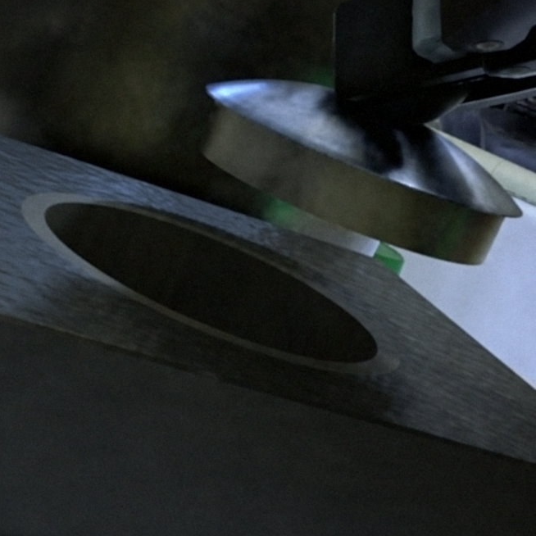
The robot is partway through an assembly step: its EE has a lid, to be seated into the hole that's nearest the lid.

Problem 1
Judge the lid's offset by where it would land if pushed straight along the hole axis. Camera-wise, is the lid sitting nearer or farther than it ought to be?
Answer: farther
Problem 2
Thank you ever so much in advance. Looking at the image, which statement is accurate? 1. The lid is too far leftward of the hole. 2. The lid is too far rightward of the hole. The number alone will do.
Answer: 2
